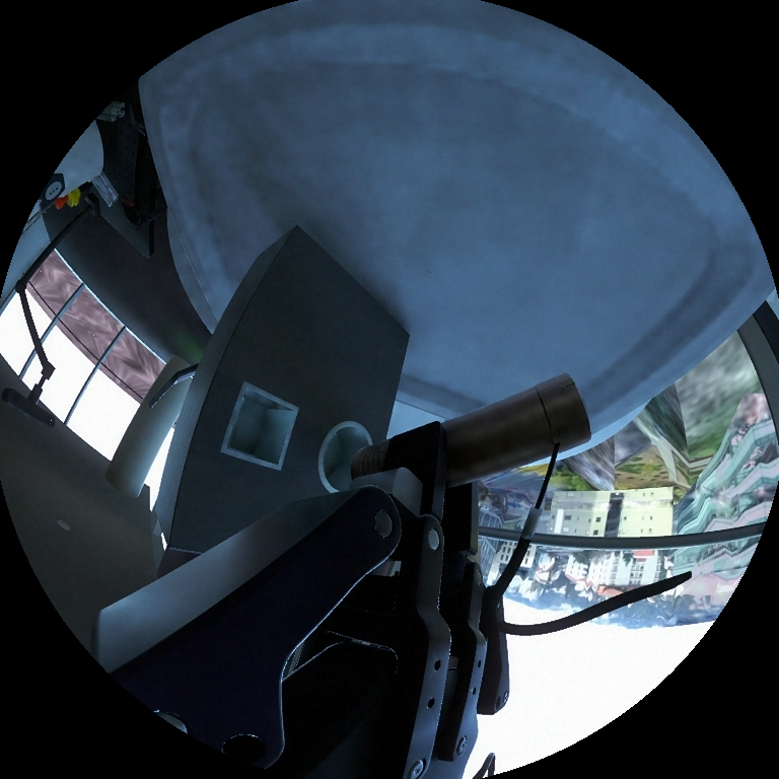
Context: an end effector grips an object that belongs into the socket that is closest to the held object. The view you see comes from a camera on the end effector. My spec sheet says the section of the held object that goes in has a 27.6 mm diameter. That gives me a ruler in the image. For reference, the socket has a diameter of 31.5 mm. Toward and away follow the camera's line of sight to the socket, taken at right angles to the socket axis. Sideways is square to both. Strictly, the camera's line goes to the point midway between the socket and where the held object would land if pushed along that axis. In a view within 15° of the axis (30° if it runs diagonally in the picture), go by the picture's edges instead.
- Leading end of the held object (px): (370, 477)
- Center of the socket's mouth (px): (348, 459)
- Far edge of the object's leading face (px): (388, 480)
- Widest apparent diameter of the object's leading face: 60 px
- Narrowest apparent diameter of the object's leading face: 37 px
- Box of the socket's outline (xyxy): [323, 426, 370, 491]
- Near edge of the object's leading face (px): (349, 473)
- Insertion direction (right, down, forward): [-0.80, 0.03, 0.60]
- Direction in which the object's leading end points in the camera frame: [-0.81, 0.38, 0.46]
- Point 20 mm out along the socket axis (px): (381, 465)
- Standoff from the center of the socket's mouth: 12 mm
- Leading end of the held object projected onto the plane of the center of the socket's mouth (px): (351, 472)
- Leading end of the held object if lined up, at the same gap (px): (367, 463)
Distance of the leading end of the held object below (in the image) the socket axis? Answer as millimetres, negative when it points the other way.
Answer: +6
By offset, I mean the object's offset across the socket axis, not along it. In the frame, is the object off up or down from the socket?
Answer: down
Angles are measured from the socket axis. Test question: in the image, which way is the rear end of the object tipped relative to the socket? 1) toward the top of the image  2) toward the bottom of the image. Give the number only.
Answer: 1
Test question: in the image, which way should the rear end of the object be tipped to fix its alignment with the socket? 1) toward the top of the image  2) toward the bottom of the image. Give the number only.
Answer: 2
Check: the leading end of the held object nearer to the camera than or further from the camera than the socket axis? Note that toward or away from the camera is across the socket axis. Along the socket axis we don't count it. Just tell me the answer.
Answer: Further
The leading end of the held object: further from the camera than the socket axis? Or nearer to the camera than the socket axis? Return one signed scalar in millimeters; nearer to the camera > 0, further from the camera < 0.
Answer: -4
